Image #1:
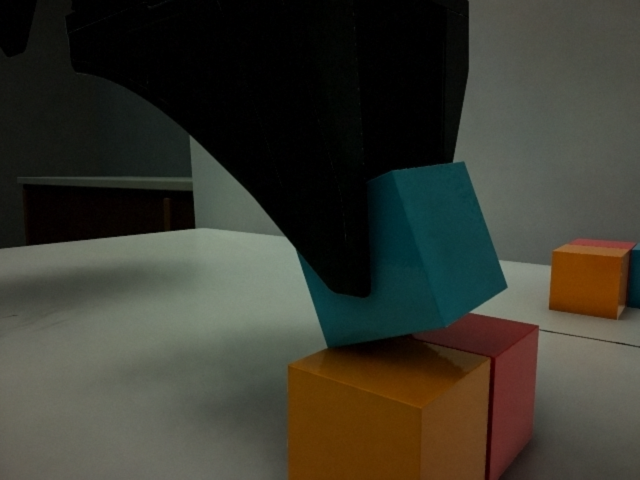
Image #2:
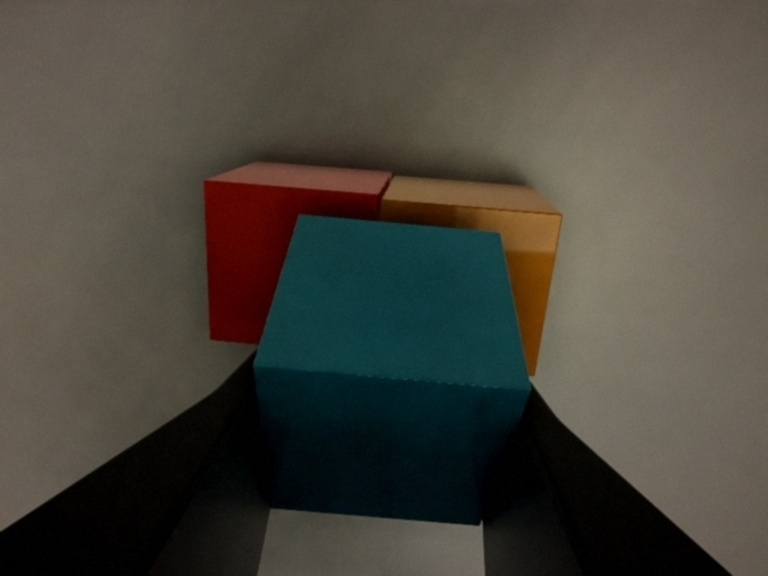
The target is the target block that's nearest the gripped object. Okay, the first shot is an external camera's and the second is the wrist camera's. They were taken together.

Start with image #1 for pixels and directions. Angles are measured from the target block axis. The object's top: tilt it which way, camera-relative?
Toward the camera.
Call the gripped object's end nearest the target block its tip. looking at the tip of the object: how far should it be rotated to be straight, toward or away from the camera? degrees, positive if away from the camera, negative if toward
+7°
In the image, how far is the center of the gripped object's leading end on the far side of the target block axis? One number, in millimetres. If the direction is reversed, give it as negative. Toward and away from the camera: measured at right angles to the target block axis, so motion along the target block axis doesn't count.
+13.6
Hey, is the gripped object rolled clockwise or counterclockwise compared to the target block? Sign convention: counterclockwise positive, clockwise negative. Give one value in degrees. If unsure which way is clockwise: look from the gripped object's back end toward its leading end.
-2
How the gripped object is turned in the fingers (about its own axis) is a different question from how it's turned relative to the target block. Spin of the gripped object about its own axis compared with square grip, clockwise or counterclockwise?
clockwise
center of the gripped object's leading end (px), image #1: (418,318)
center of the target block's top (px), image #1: (391,360)
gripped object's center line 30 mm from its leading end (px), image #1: (386,220)
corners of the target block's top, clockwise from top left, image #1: (285,364), (370,328), (492,357), (421,408)
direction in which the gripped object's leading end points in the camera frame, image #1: [0.31, 0.95, -0.05]
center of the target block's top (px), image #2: (461,291)
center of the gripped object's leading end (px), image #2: (391,298)
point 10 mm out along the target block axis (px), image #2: (462,307)
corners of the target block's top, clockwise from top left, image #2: (380,197), (564,213), (535,378), (369,361)
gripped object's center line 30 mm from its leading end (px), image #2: (385,409)
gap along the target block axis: 8.4 mm
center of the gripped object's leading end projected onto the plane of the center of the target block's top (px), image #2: (394,286)
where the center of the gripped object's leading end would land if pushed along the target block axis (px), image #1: (418,345)
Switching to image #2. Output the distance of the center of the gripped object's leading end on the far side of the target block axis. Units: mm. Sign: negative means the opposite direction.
-0.3
